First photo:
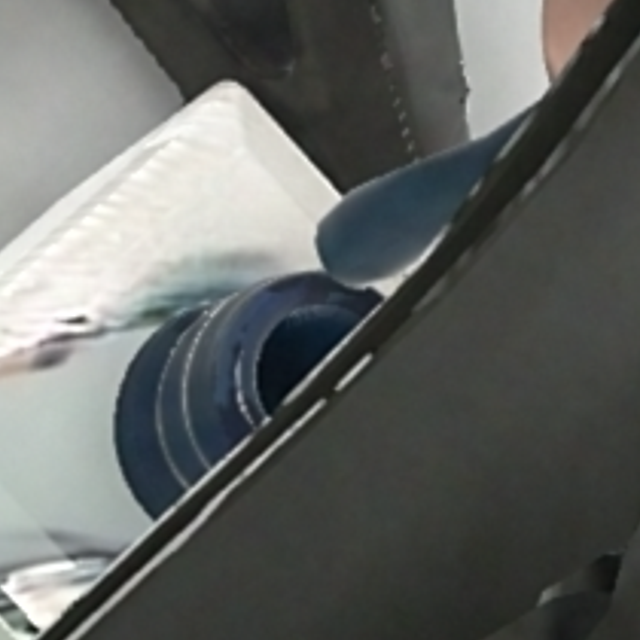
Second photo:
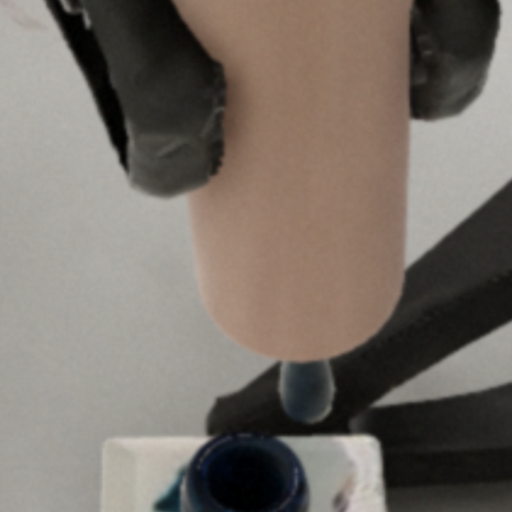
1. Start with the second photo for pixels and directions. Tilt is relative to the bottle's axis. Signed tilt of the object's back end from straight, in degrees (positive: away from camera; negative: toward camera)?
-13°

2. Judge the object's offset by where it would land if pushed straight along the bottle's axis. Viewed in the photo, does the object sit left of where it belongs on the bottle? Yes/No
No

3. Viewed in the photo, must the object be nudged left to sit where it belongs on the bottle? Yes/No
Yes

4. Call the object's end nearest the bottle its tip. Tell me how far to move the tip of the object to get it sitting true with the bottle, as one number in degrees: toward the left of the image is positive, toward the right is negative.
3°

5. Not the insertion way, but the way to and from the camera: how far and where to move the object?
0.7 mm closer to the camera

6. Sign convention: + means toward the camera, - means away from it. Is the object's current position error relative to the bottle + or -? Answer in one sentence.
The error is -.
